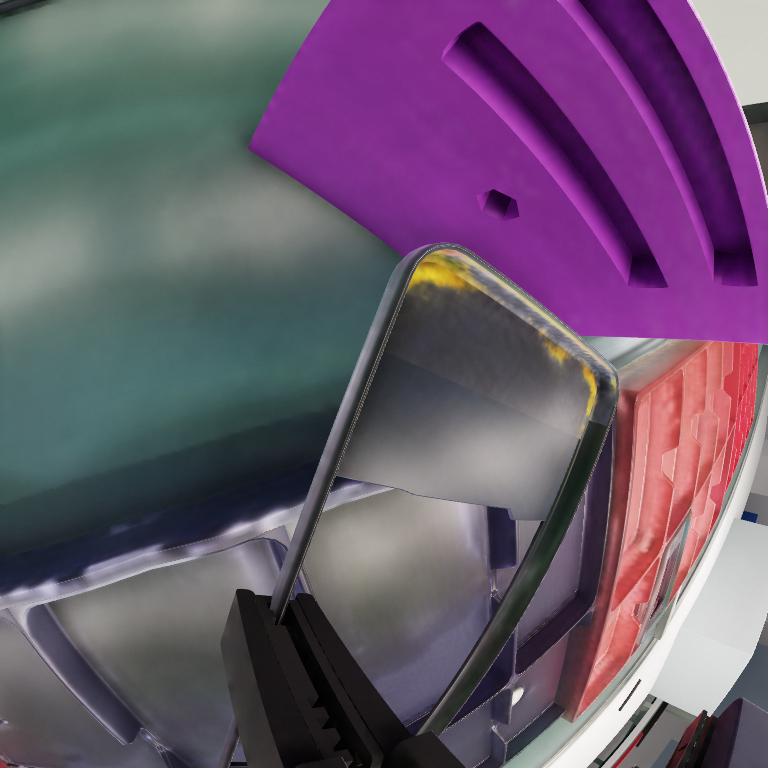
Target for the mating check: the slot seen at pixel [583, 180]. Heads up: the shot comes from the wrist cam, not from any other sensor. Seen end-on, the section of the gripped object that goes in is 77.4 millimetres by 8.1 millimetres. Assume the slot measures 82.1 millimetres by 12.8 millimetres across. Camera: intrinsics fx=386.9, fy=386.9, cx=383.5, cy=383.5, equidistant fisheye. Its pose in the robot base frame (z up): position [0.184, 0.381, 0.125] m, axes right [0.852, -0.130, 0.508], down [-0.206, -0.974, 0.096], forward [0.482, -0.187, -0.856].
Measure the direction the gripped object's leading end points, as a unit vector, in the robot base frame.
[0.49, 0.87, 0.10]
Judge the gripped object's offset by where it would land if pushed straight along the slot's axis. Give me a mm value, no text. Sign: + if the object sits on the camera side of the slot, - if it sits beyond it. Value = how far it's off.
-15.9
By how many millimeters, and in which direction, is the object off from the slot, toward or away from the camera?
15.9 mm away from the camera
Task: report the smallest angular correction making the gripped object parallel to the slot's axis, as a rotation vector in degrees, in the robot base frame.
[-5, 3, -8]
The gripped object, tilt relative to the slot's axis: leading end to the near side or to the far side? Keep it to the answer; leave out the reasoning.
near side
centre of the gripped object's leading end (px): (548, 317)
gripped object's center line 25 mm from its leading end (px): (511, 423)
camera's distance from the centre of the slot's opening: 9.3 cm
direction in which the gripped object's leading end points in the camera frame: [0.36, -0.93, -0.01]
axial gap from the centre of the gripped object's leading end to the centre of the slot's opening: 28.3 mm
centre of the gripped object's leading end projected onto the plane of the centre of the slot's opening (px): (574, 224)
